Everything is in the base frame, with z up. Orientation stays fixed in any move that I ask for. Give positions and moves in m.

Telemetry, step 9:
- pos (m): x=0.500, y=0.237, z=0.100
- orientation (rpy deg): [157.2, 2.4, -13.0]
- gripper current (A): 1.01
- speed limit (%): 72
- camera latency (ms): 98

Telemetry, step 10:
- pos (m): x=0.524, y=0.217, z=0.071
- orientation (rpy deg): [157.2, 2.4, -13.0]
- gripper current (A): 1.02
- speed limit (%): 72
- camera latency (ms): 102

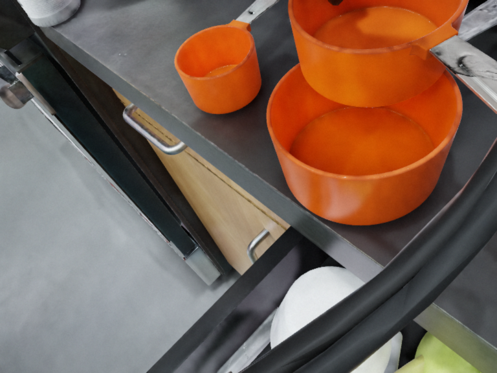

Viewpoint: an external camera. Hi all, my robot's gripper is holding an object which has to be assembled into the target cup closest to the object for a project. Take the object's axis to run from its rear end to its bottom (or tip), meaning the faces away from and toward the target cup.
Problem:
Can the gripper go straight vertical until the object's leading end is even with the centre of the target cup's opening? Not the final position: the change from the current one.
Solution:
x=0.000, y=0.000, z=-0.005

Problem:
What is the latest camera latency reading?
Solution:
102 ms

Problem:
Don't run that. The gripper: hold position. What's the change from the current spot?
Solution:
x=0.000, y=0.000, z=0.000
